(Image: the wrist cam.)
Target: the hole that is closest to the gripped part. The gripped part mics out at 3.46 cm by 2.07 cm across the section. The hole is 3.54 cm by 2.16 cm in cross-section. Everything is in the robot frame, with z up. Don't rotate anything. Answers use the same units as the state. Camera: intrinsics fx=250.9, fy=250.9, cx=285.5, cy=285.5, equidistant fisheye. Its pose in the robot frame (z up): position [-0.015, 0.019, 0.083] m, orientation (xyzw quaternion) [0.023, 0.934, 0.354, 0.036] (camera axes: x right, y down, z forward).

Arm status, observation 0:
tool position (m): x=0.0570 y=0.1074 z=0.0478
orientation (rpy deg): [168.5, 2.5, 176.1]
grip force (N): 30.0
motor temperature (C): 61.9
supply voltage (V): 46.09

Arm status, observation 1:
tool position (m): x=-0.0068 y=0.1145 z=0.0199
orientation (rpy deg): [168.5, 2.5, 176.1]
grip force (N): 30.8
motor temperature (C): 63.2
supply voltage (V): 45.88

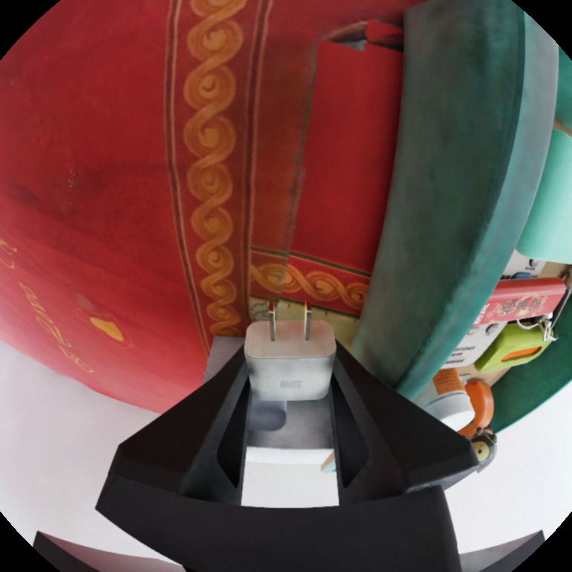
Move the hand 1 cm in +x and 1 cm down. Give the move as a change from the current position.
x=0.0100 y=0.0000 z=-0.0100
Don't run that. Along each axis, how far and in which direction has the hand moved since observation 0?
x=-0.0638 y=0.0071 z=-0.0279
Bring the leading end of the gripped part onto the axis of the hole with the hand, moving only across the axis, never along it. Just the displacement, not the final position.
x=0.0189 y=-0.0009 z=0.0119
